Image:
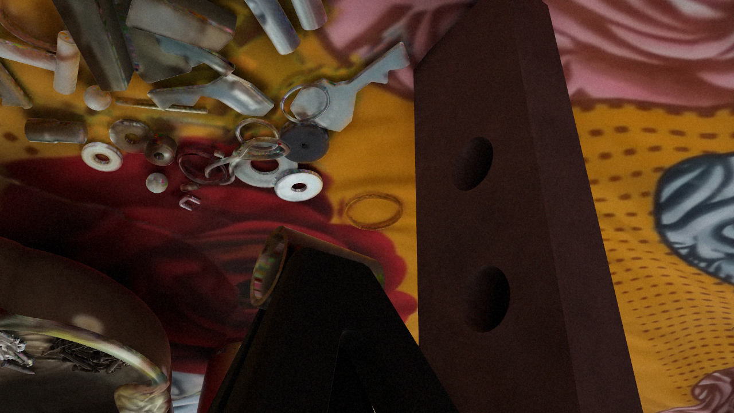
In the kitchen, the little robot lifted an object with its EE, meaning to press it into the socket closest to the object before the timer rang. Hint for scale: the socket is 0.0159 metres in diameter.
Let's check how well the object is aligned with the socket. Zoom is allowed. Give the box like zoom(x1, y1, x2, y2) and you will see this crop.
zoom(210, 43, 580, 413)
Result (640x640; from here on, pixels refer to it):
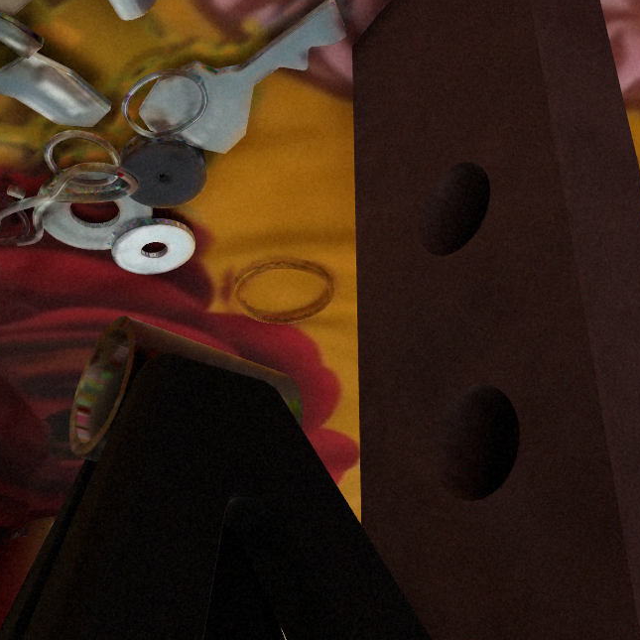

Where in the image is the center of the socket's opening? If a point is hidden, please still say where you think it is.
[473, 441]

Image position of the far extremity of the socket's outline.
[434, 432]

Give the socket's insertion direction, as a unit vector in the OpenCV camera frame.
[0.84, 0.29, 0.46]

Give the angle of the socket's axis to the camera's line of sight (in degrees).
45.9°

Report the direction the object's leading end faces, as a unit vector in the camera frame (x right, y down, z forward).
[0.82, 0.35, 0.45]

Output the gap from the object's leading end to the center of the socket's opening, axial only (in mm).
34.0 mm

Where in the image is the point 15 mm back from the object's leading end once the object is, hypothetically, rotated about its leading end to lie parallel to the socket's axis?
[142, 406]

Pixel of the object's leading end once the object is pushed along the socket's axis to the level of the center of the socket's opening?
[481, 489]

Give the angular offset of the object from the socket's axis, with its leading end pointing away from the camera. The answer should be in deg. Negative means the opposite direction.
-0.3

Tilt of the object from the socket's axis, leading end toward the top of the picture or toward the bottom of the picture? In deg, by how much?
down, 3.3°

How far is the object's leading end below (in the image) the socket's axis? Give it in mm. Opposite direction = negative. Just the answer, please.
5.9

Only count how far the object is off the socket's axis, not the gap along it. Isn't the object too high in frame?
No

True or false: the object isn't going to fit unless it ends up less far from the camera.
False

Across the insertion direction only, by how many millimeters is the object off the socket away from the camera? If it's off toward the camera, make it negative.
-3.2 mm
